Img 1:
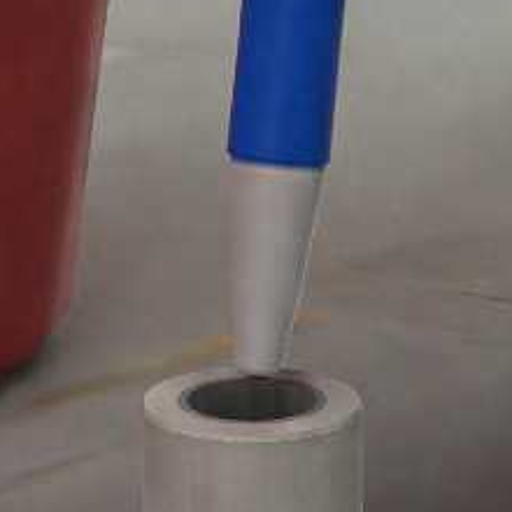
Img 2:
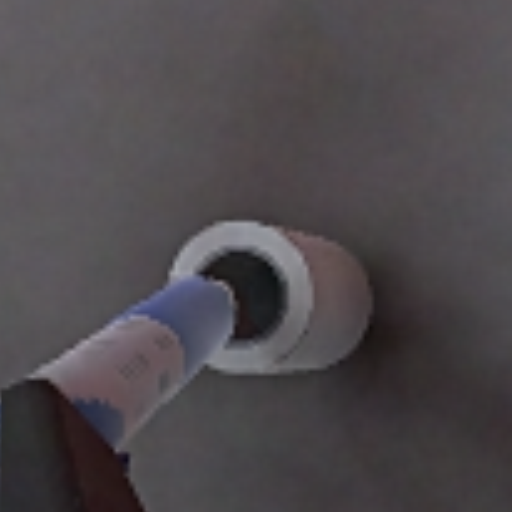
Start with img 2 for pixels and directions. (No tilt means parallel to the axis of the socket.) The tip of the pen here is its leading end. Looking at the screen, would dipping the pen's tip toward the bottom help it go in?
Yes
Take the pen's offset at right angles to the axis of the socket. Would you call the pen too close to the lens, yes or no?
No
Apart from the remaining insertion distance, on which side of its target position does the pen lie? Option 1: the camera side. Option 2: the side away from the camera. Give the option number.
2
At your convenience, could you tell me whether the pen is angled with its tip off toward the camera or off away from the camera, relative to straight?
Away
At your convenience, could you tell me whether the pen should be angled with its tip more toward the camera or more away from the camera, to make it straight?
Toward
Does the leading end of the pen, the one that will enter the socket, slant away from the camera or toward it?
away
